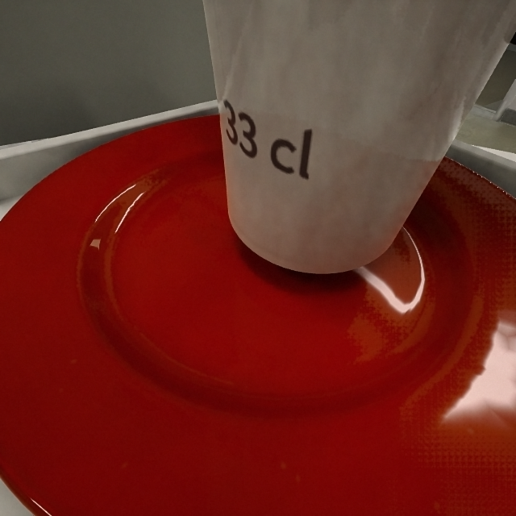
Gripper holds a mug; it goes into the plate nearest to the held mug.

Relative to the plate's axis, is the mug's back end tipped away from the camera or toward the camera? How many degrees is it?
Toward, 7.4°
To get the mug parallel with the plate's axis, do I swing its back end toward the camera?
No
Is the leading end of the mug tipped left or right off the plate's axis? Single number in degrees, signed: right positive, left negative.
1.3
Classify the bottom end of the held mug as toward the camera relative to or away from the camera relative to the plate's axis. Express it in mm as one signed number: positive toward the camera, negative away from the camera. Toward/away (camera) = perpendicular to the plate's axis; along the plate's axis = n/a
3.7
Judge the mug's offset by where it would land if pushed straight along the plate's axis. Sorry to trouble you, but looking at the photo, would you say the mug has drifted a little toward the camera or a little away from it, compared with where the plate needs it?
toward
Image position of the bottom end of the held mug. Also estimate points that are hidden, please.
(312, 203)
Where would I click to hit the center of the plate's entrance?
(261, 204)
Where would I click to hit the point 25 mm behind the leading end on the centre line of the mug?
(321, 158)
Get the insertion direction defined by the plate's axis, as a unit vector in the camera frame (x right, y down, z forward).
[-0.03, 0.69, 0.72]
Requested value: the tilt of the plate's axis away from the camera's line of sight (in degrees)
54.2°
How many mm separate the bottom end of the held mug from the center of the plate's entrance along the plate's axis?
6.7 mm
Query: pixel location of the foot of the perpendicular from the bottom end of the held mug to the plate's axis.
(262, 193)
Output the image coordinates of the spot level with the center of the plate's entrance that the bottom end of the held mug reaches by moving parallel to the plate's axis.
(310, 214)
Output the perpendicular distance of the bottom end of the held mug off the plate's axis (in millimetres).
25.1 mm
